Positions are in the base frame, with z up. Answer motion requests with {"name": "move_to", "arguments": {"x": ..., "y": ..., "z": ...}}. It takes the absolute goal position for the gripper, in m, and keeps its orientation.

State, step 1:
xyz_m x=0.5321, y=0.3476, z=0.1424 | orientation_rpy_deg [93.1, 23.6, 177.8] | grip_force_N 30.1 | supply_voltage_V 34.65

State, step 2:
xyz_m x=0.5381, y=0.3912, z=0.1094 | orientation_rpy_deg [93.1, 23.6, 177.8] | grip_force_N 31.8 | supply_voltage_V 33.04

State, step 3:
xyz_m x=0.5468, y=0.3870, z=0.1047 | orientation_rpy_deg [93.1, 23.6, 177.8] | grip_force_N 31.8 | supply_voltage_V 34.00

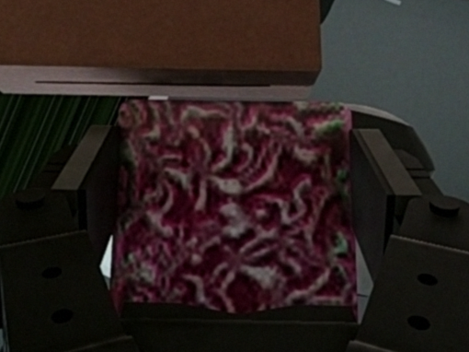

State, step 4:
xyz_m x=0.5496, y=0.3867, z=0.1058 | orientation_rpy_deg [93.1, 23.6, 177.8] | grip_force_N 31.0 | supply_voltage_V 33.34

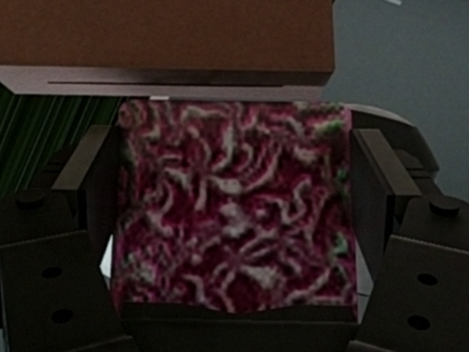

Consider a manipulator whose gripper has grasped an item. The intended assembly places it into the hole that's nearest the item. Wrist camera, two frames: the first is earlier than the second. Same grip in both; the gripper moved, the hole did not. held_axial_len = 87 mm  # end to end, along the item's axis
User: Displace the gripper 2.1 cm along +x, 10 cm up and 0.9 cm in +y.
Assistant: {"name": "move_to", "arguments": {"x": 0.5706, "y": 0.3957, "z": 0.2058}}
